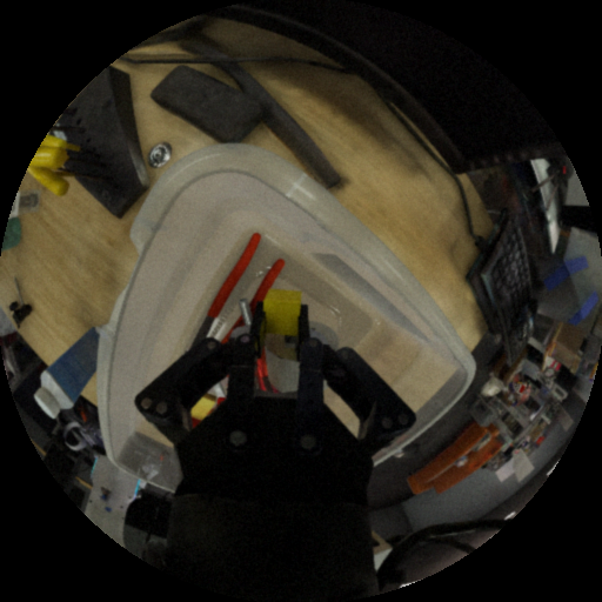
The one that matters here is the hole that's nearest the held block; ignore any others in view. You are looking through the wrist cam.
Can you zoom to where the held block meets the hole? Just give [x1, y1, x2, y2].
[200, 260, 320, 380]
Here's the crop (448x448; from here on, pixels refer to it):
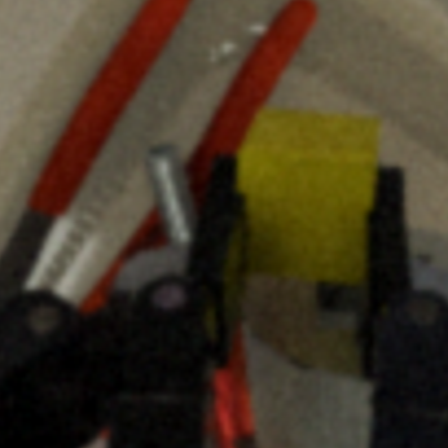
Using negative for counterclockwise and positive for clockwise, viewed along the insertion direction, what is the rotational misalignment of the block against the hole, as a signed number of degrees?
+7°
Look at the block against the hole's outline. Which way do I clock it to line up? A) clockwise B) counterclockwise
B
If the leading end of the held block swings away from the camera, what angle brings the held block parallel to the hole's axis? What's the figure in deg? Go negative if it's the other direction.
1
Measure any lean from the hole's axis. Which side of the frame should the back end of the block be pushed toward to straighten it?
Left
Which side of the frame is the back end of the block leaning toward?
Right
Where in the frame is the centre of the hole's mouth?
[379, 289]
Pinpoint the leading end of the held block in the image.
[307, 248]
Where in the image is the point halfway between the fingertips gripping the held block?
[304, 204]
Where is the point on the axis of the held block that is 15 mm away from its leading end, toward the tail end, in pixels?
[311, 181]
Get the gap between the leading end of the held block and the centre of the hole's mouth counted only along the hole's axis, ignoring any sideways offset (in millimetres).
10.5
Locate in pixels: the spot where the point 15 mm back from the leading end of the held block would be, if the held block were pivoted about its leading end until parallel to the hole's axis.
[304, 181]
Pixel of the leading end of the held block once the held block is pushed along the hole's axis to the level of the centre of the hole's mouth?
[309, 291]
